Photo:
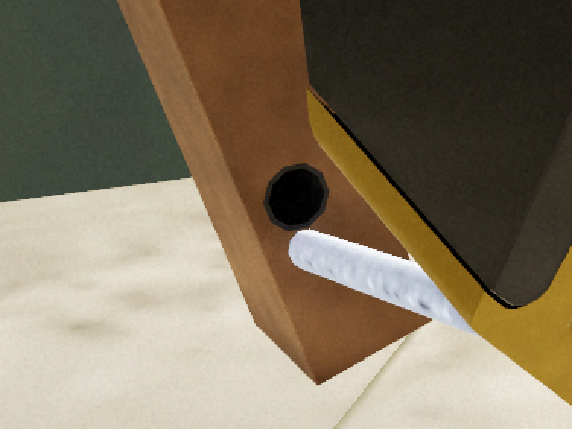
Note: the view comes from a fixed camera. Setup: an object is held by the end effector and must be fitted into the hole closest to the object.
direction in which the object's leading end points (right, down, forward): [-0.38, -0.06, 0.92]
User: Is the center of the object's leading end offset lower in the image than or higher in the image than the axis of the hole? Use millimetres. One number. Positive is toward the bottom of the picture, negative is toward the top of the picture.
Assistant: 7.6
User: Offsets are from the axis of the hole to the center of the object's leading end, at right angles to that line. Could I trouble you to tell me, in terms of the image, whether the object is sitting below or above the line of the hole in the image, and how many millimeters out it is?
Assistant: Below, 7.6 mm
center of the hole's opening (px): (296, 197)
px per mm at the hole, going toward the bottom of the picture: 6.1
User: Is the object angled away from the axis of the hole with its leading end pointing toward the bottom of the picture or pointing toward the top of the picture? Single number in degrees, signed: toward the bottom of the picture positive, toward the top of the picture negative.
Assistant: 11
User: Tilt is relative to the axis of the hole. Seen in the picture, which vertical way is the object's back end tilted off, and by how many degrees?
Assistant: Up, 11°
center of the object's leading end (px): (305, 249)
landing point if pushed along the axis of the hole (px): (297, 242)
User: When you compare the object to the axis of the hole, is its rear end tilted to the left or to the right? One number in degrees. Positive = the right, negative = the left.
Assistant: 0
